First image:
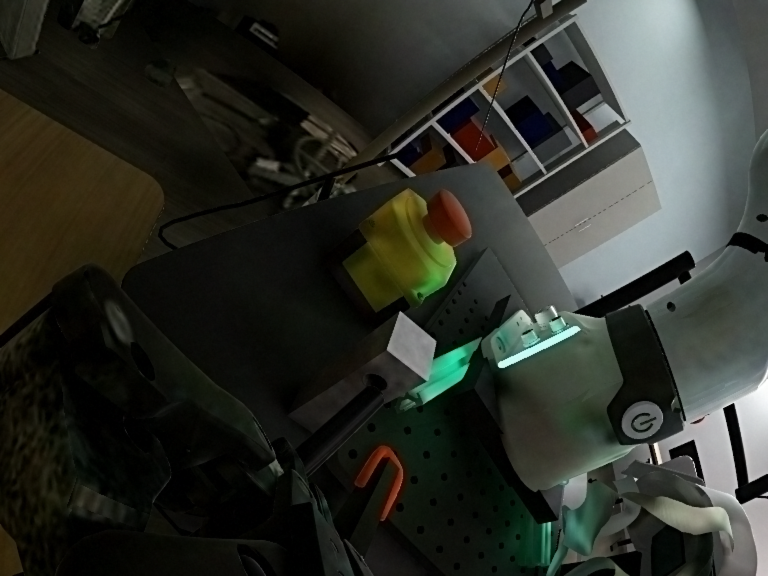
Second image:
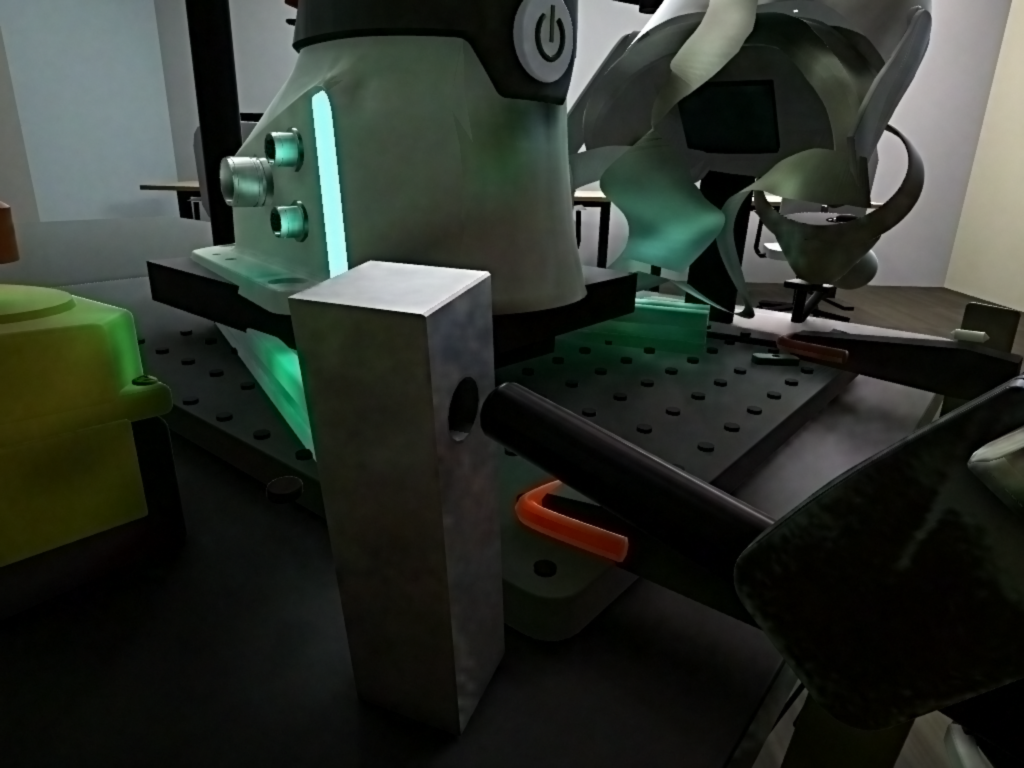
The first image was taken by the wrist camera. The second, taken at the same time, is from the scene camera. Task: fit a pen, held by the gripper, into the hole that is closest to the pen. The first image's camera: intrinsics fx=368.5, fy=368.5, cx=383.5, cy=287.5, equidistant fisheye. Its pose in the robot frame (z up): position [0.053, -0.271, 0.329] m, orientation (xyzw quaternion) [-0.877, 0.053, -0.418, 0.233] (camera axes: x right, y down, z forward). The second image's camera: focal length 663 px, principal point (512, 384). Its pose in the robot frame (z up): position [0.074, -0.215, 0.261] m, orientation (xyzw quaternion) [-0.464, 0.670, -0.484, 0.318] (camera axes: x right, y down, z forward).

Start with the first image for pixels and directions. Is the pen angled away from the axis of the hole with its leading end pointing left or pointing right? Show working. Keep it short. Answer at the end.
Leading end at (376, 393)
30 mm back along its center line: (332, 434)
If it were straight, that would be at (356, 450)
The difference has a component of 27.6 px left
At about 2.54 px/mm, that's 27.6 / 2.54 = 10.9 mm
Its rear end leans asin(10.9 / 30) = 21° that way, so its leading end points right
Final answer: right
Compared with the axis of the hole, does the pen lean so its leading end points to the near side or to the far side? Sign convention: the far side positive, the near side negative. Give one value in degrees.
+4
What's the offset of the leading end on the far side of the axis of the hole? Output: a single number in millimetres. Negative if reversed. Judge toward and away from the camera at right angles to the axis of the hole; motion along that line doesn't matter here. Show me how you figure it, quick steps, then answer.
The first image: leading end at (376, 393), hole at (374, 382)
The second image: leading end at (496, 406), hole at (464, 408)
Let g be the gap along the axis, d the offset away from the first image's camera, and s the offset to the right in the first image
s ≈ 2.3 mm
In the first image it looks 4.7 mm out along the axis: 0.79 g + 0.61 d - 0.01 s = 4.7
In the second image it looks -1.3 mm across the axis (down is positive): 0.53 d - 0.85 s = -1.3
Solving: g = 5.0 mm, d = 1.2 mm
Final answer: +1.2
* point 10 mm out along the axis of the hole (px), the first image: (368, 399)
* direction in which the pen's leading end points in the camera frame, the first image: [0.56, -0.36, 0.75]
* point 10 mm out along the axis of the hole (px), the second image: (516, 418)
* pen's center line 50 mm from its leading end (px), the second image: (764, 557)
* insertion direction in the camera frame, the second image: [-0.92, -0.15, 0.36]
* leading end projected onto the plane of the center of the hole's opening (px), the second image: (470, 402)
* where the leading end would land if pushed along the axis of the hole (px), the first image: (379, 385)
